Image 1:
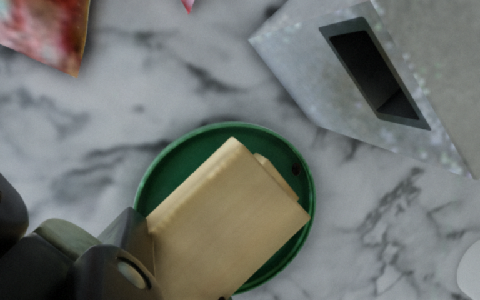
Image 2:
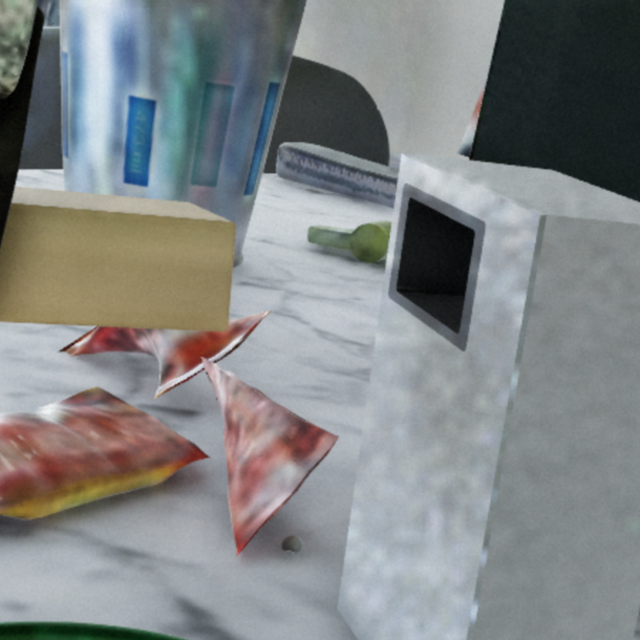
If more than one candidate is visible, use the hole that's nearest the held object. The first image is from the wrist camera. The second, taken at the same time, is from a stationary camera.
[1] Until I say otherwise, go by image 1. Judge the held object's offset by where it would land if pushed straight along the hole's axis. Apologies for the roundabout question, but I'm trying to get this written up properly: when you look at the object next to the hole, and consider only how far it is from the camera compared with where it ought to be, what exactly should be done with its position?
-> Move it closer to the camera
